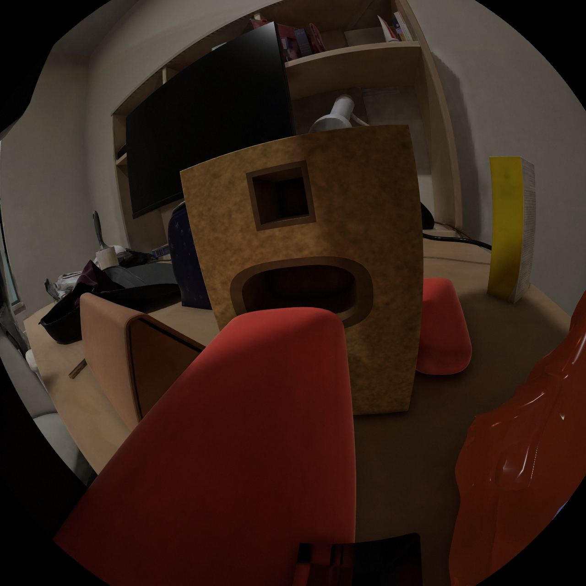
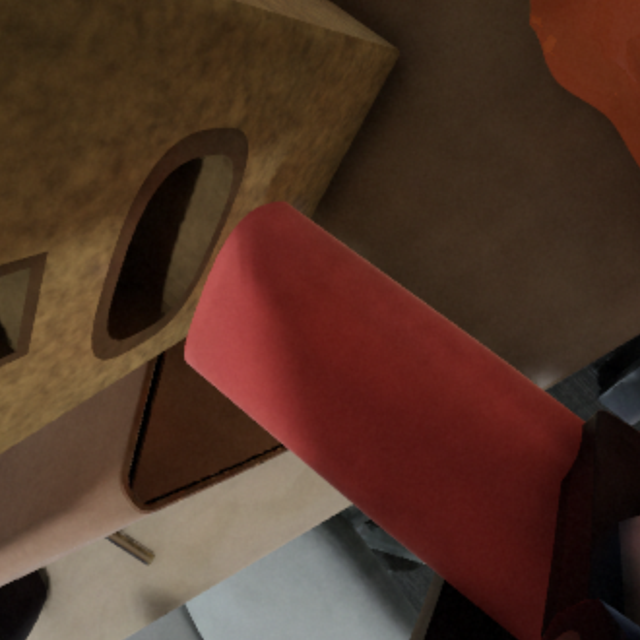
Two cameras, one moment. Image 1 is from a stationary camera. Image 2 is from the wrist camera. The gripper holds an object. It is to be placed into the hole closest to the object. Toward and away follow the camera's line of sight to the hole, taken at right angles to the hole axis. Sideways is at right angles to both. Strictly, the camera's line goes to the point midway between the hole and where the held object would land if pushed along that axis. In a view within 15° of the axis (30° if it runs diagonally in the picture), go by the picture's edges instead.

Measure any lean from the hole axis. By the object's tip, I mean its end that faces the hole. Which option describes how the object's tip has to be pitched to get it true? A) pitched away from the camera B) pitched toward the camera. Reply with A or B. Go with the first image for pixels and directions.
B
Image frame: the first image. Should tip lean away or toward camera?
toward
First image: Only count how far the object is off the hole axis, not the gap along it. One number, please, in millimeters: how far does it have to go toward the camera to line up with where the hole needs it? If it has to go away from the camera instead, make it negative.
+11 mm
